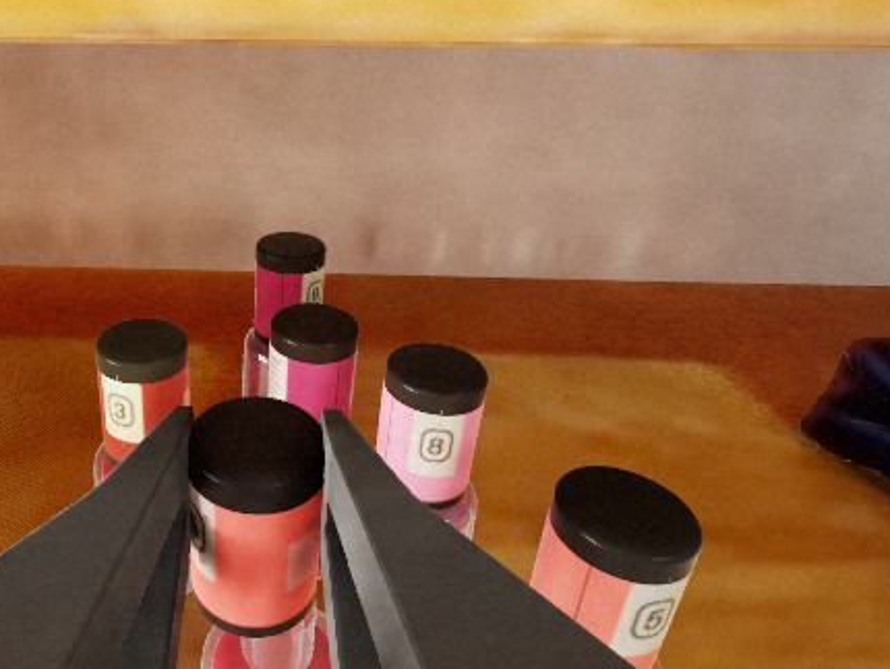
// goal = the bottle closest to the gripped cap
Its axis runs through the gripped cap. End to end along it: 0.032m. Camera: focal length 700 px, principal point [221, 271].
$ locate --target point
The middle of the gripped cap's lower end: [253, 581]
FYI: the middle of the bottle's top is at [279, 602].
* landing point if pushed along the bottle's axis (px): [252, 602]
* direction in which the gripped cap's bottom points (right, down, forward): [0.00, 0.90, 0.43]
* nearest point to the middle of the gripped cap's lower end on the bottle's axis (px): [280, 582]
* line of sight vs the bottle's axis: 40°
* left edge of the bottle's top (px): [242, 599]
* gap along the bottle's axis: 5 mm
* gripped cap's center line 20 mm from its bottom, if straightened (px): [256, 492]
